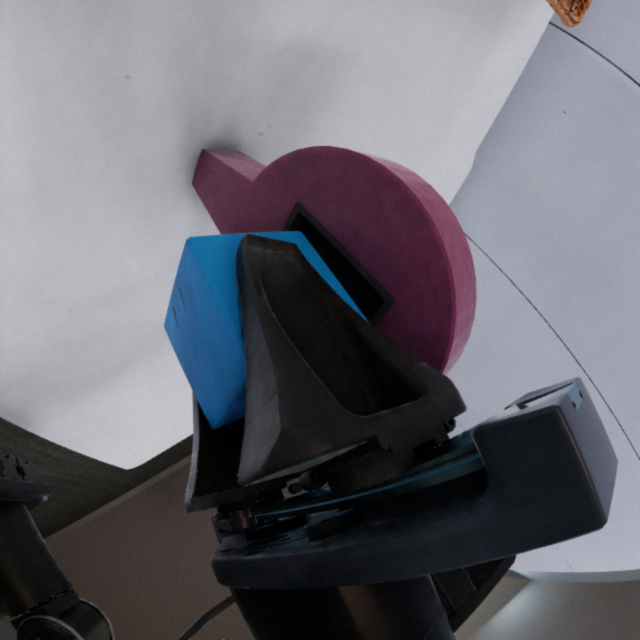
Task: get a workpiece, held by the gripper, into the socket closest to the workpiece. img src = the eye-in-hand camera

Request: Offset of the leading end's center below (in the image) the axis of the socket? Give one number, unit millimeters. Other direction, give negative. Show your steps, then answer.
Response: Leading end at (304,313), socket at (309,298)
Gap along the axis ≈ 3.3 mm
Pushed straight in, it lands at (309,311)
Its miss has a component of 12.3 px toward the bottom of the picture
Scale that way ≈ 2.34 px/mm
Offset = 12.3 / 2.34 = 5.3 mm
=> 5.3
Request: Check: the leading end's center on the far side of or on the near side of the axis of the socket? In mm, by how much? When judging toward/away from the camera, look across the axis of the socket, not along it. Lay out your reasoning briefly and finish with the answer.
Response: Leading end at (304,313), socket at (309,298)
Gap along the axis ≈ 3.3 mm
Pushed straight in, it lands at (309,311)
Its miss has a component of 3.8 px to the far side
Scale that way ≈ 1.64 px/mm
Offset = 3.8 / 1.64 = 2.3 mm
=> far side, 2.3 mm
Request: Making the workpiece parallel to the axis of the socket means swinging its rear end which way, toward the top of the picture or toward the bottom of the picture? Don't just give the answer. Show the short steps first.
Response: Leading end at (304,313)
50 mm back along its center line: (196,342)
If it were straight, that would be at (201,351)
The difference has a component of 10.5 px toward the top of the picture
At about 3.01 px/mm, that's 10.5 / 3.01 = 3.5 mm
Its rear end leans asin(3.5 / 50) = 4° that way, so its leading end points toward the bottom of the picture
=> down
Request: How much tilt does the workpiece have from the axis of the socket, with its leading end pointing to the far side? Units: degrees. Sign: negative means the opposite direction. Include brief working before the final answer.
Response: Leading end at (304,313)
50 mm back along its center line: (196,342)
If it were straight, that would be at (201,351)
The difference has a component of 1.5 px to the far side
At about 1.18 px/mm, that's 1.5 / 1.18 = 1.3 mm
Its rear end leans asin(1.3 / 50) = 1° that way, so its leading end points to the near side
=> -1
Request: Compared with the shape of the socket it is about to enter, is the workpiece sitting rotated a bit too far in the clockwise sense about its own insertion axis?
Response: Yes
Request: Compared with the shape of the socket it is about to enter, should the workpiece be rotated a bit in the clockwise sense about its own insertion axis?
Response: No
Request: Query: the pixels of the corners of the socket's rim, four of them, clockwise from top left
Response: (298,210), (386,300), (319,378), (255,297)
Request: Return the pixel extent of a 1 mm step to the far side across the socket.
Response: 1.7
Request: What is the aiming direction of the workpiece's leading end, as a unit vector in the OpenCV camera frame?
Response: [0.69, -0.21, 0.69]
